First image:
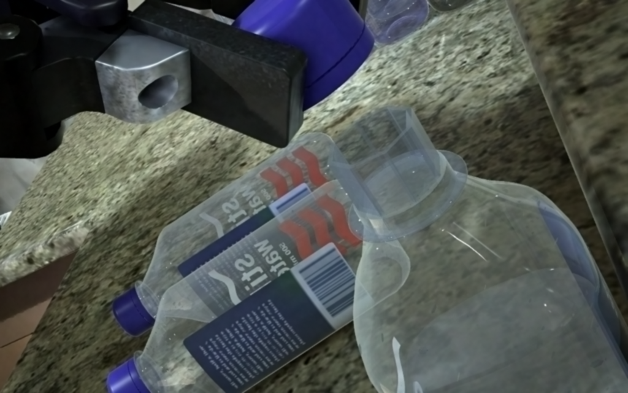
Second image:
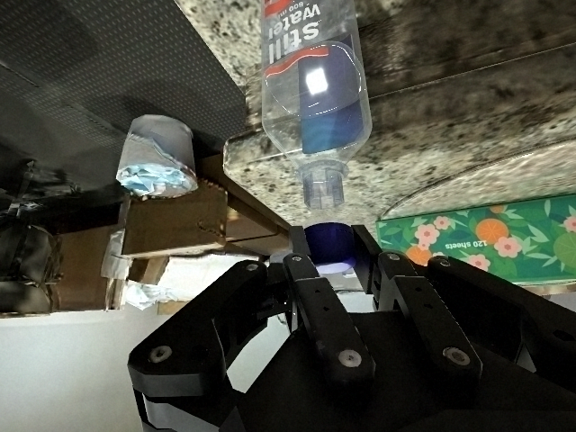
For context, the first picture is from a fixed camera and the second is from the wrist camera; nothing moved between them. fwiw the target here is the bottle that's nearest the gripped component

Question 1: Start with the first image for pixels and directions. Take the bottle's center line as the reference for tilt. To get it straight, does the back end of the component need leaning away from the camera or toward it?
Toward the camera
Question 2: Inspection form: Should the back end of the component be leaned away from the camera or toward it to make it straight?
The back end should be leaned 3° toward the camera.
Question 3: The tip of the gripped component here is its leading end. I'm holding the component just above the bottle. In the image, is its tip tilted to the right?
Yes
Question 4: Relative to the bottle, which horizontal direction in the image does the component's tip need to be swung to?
Left
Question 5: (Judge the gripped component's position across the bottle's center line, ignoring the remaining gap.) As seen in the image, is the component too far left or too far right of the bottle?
Too far left
